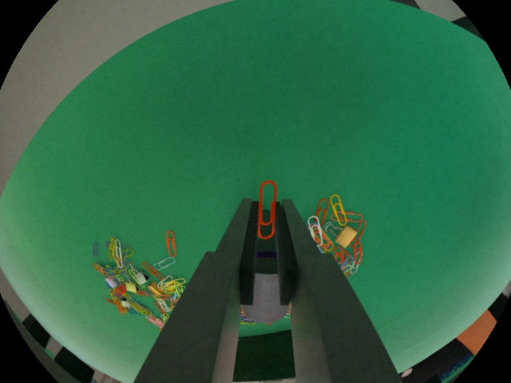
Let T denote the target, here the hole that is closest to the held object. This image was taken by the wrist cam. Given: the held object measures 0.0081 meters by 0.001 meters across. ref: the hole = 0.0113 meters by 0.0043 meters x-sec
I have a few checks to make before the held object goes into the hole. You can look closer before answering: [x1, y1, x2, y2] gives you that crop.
[200, 170, 320, 290]
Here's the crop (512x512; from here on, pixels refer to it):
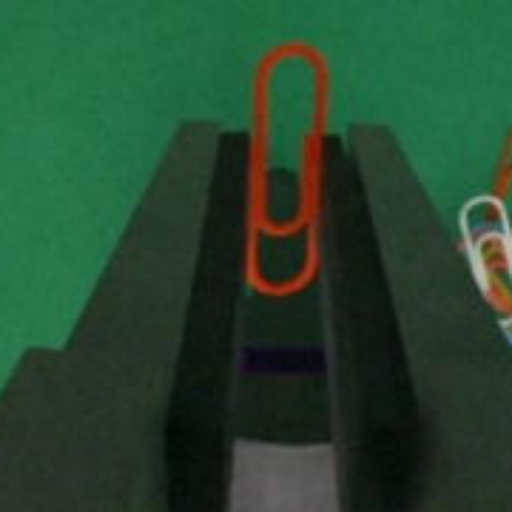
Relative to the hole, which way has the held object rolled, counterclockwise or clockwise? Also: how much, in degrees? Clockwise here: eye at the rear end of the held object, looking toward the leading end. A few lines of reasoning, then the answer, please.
Across its leading end, its midline runs from (253, 297) to (306, 291)
Matched to the hole, that would run from (253, 294) to (307, 294)
So it's rolled about 13° counterclockwise
Answer: 13° counterclockwise
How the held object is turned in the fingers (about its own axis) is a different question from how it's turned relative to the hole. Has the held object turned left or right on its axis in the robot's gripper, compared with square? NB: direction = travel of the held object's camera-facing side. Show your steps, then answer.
Across its leading end, its midline runs from (253, 297) to (306, 291)
Square in the fingers, that would run from (253, 293) to (307, 294)
So it's rolled about 15° right
Answer: Right
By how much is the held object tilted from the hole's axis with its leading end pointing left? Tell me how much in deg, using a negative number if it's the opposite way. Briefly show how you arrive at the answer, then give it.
Leading end at (280, 294)
20 mm back along its center line: (285, 119)
If it were straight, that would be at (286, 119)
The difference has a component of 0.7 px left
At about 10.29 px/mm, that's 0.7 / 10.29 = 0.1 mm
Its rear end leans asin(0.1 / 20) = 0° that way
Answer: 0
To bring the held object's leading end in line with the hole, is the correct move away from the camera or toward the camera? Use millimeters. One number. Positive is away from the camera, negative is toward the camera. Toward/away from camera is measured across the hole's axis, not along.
-0.2
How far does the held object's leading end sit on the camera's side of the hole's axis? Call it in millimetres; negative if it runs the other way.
-0.2
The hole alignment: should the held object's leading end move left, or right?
Right
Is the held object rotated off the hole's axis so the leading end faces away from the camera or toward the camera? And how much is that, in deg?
0°
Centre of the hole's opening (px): (291, 360)
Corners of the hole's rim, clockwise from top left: (241, 348), (340, 349), (343, 371), (240, 371)
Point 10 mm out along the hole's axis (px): (295, 286)
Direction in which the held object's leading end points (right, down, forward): [0.00, 0.95, 0.31]
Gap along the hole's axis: 8.7 mm
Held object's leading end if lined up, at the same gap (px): (295, 295)
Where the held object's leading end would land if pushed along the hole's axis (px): (277, 359)
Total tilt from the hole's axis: 0°
